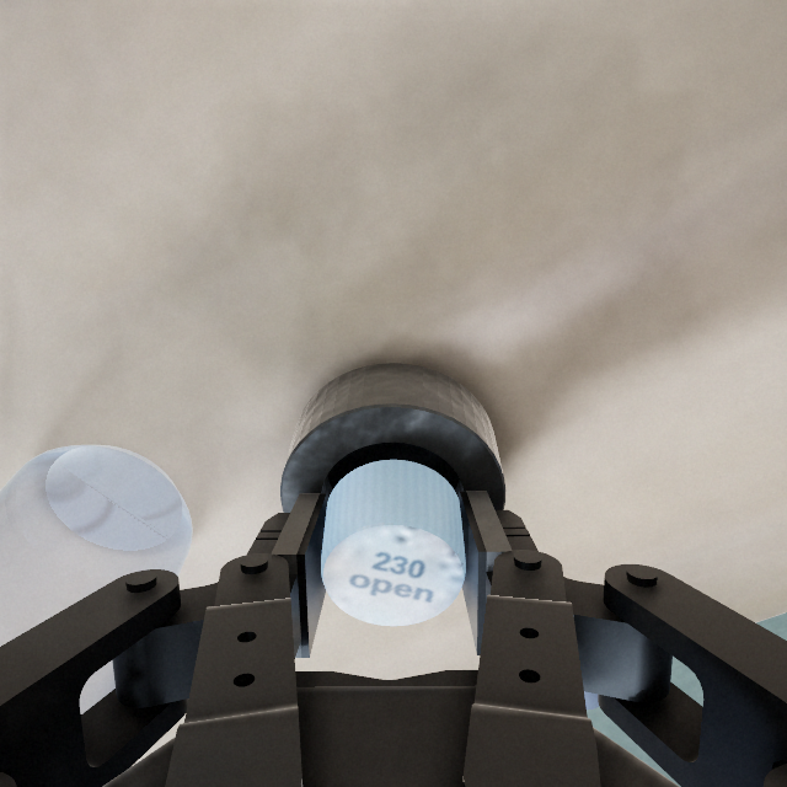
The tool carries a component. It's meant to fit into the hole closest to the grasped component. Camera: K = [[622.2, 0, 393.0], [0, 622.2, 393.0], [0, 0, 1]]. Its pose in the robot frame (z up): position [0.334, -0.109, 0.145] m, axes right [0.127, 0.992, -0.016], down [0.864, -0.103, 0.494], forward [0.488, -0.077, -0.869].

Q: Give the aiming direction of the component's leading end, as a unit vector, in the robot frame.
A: [0.00, -0.01, -1.00]
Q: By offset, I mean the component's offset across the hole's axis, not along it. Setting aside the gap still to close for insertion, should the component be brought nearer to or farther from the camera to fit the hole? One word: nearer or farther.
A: nearer
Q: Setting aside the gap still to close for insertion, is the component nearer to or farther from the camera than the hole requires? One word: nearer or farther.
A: farther
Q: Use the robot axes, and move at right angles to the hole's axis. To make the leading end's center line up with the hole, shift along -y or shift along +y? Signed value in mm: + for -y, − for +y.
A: 0
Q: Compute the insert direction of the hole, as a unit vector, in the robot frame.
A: [0.00, 0.00, -1.00]
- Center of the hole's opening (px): (392, 502)
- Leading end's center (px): (393, 512)
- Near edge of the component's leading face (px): (395, 457)
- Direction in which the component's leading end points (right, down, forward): [0.00, -0.50, 0.87]
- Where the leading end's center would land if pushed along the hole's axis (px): (393, 508)
